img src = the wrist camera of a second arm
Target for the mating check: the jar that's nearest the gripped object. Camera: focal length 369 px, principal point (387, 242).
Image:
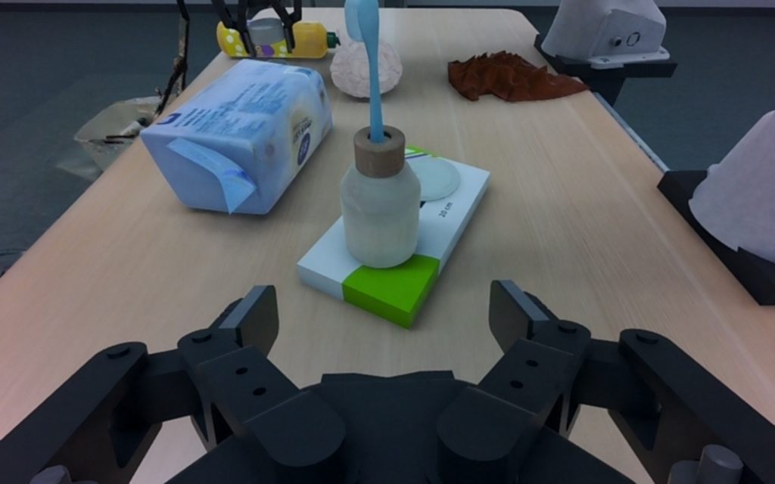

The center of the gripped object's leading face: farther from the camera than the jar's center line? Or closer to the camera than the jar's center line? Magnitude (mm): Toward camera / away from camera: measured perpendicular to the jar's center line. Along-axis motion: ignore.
Hard to tell from this view: somewhere between 11 mm closer and 8 mm farther. I'd look again from closer, or from another side.
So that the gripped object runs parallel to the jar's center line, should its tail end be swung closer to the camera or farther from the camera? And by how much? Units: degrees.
1.3 degrees farther
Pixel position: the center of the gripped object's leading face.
(268, 39)
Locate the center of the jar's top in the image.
(274, 63)
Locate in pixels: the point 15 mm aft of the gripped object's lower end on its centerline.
(266, 28)
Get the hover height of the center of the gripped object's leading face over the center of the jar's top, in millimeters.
36
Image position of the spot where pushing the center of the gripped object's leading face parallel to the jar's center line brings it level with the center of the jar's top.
(273, 62)
